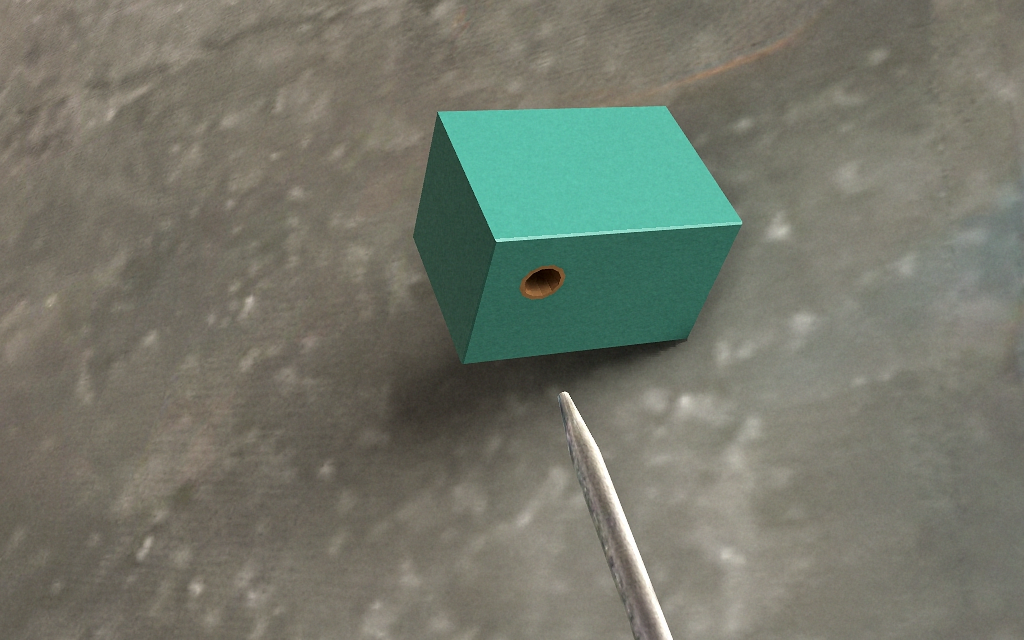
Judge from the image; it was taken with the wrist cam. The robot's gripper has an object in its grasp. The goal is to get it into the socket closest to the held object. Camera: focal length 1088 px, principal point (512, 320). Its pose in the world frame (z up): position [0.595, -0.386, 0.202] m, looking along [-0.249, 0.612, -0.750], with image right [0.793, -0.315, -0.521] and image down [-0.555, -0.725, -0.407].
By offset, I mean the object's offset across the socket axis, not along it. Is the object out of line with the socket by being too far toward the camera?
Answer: Yes

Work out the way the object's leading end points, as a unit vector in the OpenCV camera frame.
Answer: [-0.23, -0.66, 0.71]

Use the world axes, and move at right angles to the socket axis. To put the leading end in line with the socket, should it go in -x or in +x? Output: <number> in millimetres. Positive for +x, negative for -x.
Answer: 4

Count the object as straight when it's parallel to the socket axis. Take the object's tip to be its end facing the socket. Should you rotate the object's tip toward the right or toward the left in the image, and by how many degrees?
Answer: Toward the left, 3°

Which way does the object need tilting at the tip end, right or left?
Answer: Left

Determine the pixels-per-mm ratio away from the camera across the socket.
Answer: 3.3

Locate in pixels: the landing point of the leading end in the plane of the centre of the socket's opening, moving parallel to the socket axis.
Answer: (514, 287)

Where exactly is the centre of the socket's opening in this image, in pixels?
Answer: (542, 282)

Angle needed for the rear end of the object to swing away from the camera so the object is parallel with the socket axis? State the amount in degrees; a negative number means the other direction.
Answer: 8

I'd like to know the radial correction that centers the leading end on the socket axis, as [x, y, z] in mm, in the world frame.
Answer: [4.4, 0.0, -3.7]

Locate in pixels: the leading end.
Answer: (563, 395)

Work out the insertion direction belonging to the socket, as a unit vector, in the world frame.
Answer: [0.00, 1.00, 0.00]

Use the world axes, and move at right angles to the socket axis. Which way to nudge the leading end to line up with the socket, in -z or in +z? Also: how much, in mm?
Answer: 4 mm -z

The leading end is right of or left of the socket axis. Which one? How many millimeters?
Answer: 5 mm left

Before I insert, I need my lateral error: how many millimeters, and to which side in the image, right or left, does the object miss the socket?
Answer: 5 mm, left

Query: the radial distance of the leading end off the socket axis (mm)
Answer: 6
